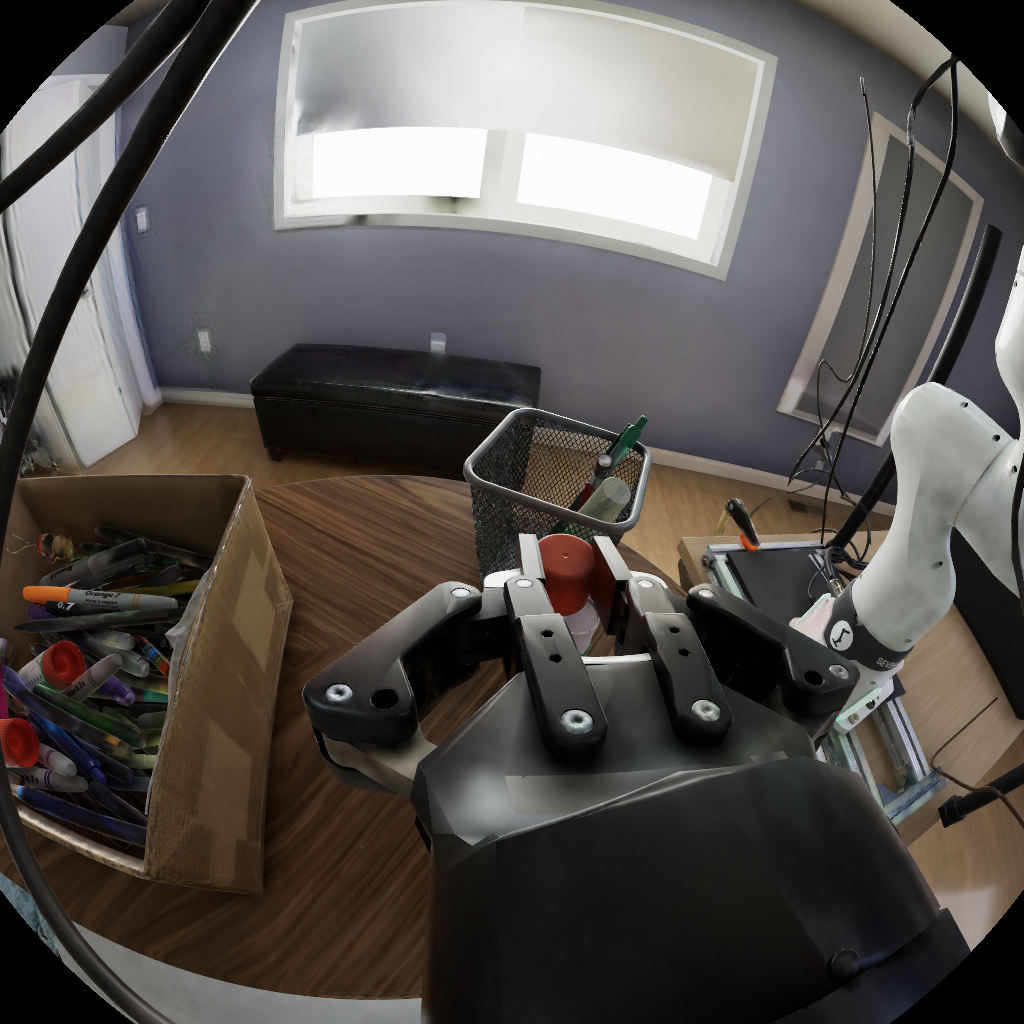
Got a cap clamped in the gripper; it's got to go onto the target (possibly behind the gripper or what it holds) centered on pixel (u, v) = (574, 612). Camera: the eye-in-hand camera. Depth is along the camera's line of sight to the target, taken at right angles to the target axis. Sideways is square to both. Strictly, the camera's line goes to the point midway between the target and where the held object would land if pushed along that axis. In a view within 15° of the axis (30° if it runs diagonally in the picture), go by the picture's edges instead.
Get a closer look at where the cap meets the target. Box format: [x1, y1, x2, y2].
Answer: [460, 510, 610, 660]
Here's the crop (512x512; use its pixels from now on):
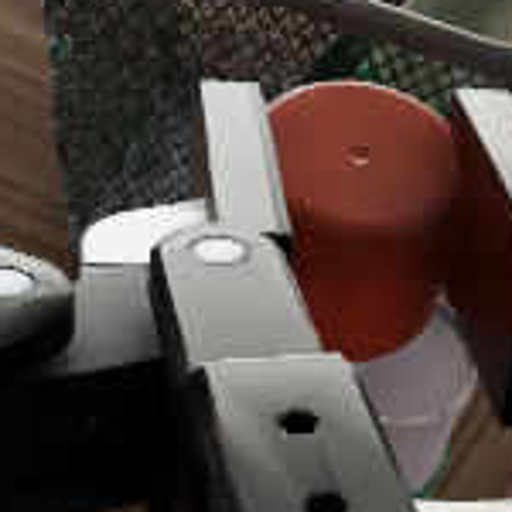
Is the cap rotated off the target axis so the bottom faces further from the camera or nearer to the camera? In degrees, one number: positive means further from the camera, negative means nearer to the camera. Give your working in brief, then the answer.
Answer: Bottom at (331, 277)
20 mm back along its center line: (357, 163)
If it were straight, that would be at (369, 167)
The difference has a component of 0.7 px further from the camera
At about 6.38 px/mm, that's 0.7 / 6.38 = 0.1 mm
Its top leans asin(0.1 / 20) = 0° that way
Answer: 0
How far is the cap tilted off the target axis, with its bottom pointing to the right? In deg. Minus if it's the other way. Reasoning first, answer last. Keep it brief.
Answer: Bottom at (331, 277)
20 mm back along its center line: (357, 163)
If it were straight, that would be at (369, 167)
The difference has a component of 12.4 px to the left
At about 8.94 px/mm, that's 12.4 / 8.94 = 1.4 mm
Its top leans asin(1.4 / 20) = 4° that way, so its bottom points to the right
Answer: 4
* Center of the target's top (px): (392, 348)
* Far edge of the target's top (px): (415, 283)
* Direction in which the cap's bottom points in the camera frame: [-0.07, 0.77, 0.64]
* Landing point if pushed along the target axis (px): (311, 336)
